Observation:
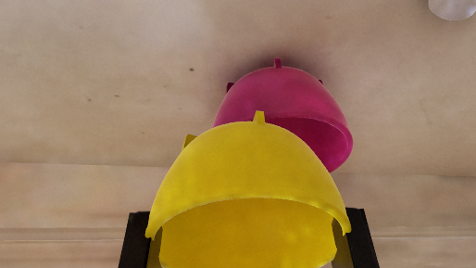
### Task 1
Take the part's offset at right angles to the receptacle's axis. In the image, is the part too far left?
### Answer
Yes

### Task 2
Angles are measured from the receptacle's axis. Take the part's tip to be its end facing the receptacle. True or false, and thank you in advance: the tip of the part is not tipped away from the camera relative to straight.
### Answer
False

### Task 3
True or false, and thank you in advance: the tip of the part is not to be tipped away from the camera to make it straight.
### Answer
True

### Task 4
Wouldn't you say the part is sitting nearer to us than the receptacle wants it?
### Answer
Yes

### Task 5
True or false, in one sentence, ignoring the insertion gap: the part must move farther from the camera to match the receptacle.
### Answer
True, it must move farther from the camera.
